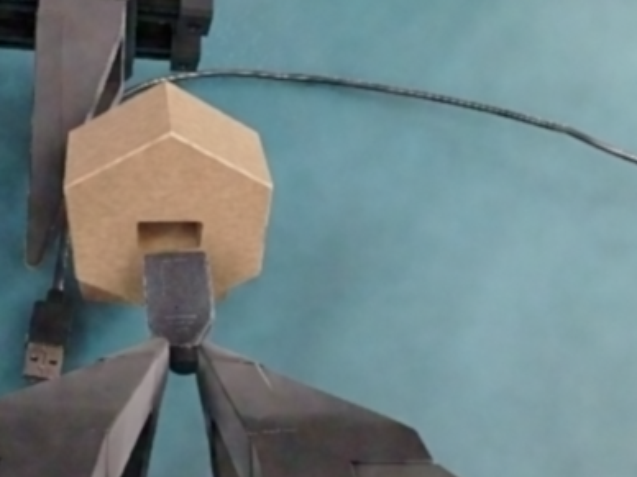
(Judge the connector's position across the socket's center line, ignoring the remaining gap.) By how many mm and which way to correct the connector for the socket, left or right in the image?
0.8 mm left

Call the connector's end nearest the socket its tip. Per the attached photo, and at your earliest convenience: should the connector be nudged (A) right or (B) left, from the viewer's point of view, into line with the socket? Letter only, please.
B

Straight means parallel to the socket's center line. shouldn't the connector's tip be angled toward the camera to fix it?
no

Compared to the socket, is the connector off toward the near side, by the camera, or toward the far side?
Toward the far side, 2.7 mm.

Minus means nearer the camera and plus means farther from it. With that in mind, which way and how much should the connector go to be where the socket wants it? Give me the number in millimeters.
-2.7 mm

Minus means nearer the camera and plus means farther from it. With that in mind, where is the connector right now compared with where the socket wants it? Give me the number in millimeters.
+2.7 mm
